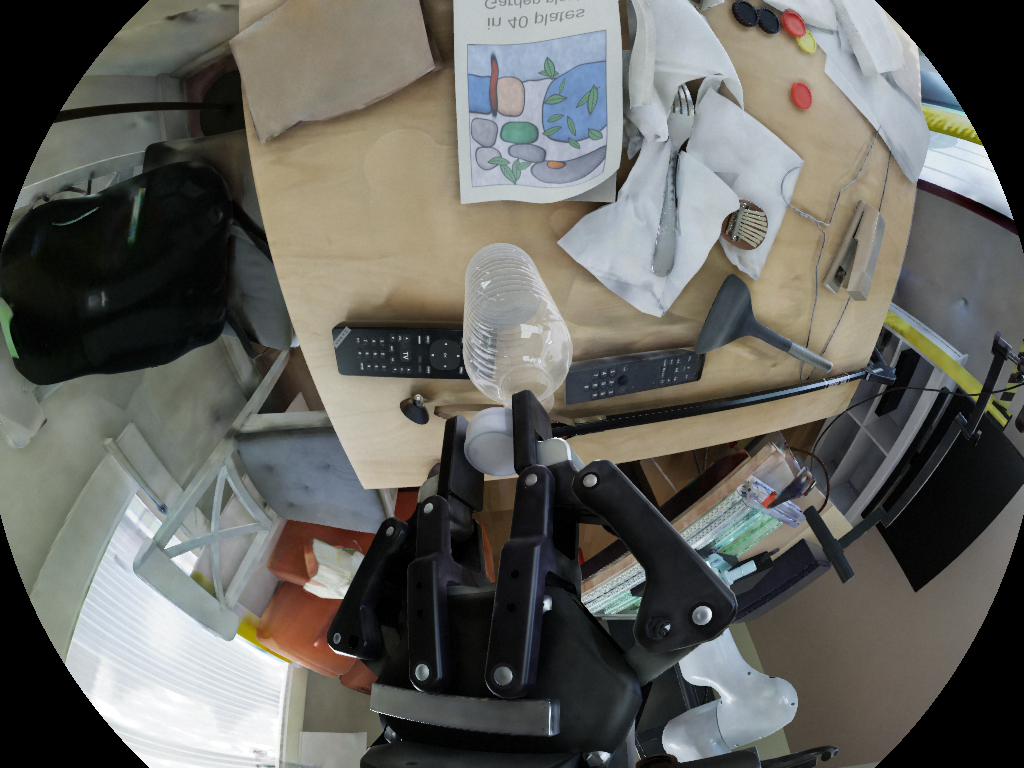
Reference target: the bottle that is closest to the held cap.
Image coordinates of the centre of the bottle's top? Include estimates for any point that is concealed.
(526, 389)

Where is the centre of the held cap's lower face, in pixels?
(501, 434)

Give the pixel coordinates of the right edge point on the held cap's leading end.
(535, 433)

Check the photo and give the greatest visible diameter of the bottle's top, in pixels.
57 px

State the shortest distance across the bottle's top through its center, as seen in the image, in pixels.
45 px

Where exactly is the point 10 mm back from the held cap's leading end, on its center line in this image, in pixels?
(498, 451)

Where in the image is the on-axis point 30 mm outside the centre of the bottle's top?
(535, 432)

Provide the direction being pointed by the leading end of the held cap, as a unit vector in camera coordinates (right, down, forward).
[0.10, -0.54, 0.84]

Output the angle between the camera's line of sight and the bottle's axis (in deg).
37.0°

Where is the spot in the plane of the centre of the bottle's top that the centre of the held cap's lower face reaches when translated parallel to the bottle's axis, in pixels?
(496, 390)

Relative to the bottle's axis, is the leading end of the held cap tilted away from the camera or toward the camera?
Away

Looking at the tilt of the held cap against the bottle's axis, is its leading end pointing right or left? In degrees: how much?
Right, 10.7°

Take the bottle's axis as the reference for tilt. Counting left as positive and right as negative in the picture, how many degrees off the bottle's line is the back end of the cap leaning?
10.7°

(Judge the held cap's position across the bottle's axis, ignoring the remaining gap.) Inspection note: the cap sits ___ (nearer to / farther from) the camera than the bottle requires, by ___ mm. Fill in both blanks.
Nearer to, 2 mm
